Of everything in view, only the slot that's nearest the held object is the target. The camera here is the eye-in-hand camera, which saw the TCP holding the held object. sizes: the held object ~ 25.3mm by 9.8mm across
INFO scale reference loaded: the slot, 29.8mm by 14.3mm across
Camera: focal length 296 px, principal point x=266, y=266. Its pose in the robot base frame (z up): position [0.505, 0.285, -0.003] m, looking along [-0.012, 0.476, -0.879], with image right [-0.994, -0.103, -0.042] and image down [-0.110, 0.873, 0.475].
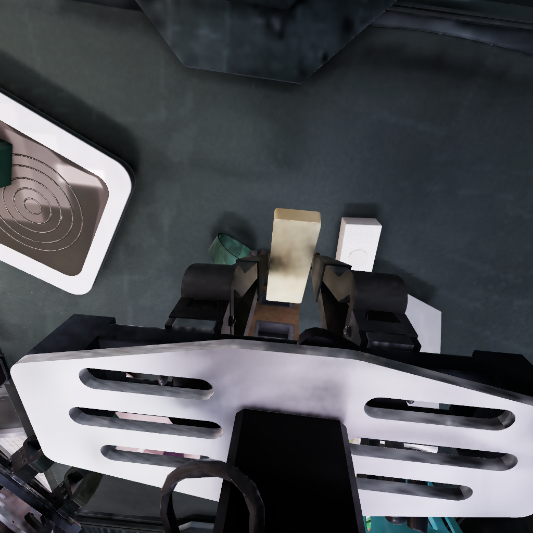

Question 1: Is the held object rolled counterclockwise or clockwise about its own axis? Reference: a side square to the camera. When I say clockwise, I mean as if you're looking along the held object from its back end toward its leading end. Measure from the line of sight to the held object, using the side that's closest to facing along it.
Counterclockwise
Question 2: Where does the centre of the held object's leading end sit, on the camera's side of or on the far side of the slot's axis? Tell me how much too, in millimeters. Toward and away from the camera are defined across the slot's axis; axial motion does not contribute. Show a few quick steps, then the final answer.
Leading end at x=283, y=296, slot at x=274, y=330
Gap along the axis ≈ 68.2 mm
Pushed straight in, it lands at x=274, y=340
Its miss has a component of 9.8 px towards the camera
Scale that way ≈ 0.99 px/mm
Offset = 9.8 / 0.99 = 9.9 mm
Answer: Camera's side, 9.9 mm
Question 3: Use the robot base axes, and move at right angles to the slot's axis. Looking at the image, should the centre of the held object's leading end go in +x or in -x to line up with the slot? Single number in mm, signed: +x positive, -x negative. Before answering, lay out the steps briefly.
Move right ≈ -1.6 mm, along [-0.99, 0.05, 0.12]
Move away from the camera ≈ 10.0 mm, along [-0.13, -0.34, -0.93]
x: -1.6 × -0.99 + 10.0 × -0.13 = 0.3 mm
Answer: 0.3
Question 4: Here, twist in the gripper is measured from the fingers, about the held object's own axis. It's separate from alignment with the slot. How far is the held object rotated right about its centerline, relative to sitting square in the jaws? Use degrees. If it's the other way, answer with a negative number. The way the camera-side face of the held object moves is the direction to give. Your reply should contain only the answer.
1
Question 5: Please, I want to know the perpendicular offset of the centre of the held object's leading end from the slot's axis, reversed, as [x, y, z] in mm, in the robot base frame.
[0.3, -3.5, -9.5]
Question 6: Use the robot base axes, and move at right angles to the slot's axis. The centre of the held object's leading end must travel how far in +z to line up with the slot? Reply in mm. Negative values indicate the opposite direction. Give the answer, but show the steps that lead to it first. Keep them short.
Move right ≈ -1.6 mm, along [-0.99, 0.05, 0.12]
Move away from the camera ≈ 10.0 mm, along [-0.13, -0.34, -0.93]
z: -1.6 × 0.12 + 10.0 × -0.93 = -9.5 mm
Answer: -9.5
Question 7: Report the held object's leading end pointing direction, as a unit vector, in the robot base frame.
[-0.02, 0.94, -0.35]
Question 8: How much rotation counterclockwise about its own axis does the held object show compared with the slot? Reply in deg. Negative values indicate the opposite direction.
0
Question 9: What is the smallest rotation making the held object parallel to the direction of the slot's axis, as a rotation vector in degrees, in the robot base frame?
[0, 0, -1]
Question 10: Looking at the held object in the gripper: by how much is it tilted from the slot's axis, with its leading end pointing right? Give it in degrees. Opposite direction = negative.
1
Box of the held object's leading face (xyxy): [266, 289, 301, 303]
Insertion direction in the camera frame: [-0.08, 0.65, 0.75]
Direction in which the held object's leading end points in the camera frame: [-0.06, 0.66, 0.75]
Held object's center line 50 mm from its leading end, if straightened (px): x=294, y=248
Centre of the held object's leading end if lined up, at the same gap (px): x=283, y=285
